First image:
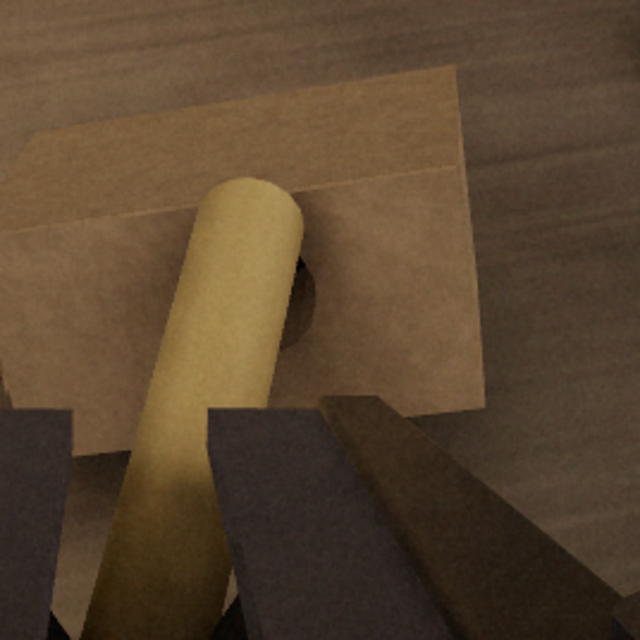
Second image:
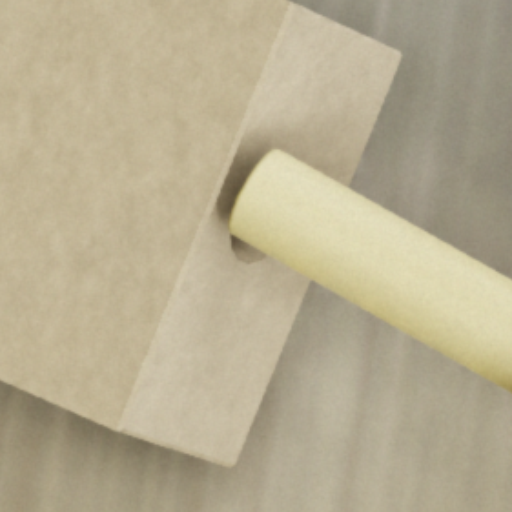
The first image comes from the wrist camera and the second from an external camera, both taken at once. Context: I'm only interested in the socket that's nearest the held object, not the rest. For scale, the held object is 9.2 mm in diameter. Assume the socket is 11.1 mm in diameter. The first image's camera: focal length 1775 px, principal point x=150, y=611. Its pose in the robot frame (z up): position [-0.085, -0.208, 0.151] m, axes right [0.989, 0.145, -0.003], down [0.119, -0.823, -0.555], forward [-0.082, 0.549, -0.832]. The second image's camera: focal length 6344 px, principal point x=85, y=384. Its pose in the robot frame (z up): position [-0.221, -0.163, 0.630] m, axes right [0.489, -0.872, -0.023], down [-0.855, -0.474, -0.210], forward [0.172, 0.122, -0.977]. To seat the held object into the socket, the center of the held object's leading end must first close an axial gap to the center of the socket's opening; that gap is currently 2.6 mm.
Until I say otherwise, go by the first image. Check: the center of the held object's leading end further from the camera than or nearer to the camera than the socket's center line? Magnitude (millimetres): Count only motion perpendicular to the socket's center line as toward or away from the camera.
nearer, 7.9 mm
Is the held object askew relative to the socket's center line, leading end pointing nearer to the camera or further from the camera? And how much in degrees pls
nearer, 19°
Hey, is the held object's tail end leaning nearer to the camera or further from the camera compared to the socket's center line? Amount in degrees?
further, 19°
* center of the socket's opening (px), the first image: x=254, y=298
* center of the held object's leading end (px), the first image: x=251, y=219
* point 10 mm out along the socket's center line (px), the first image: x=244, y=341
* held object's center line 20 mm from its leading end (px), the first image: x=213, y=375
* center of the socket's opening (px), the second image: x=265, y=208
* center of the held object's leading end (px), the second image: x=251, y=189
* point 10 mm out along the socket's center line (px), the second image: x=348, y=243
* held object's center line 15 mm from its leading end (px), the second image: x=385, y=265
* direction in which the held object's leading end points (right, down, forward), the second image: [-0.84, -0.49, 0.23]
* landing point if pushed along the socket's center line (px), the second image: x=230, y=180
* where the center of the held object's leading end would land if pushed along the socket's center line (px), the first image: x=253, y=210
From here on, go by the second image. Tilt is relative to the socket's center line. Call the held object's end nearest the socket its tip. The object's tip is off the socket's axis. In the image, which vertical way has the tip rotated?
Up
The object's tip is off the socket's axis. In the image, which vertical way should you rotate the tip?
Down
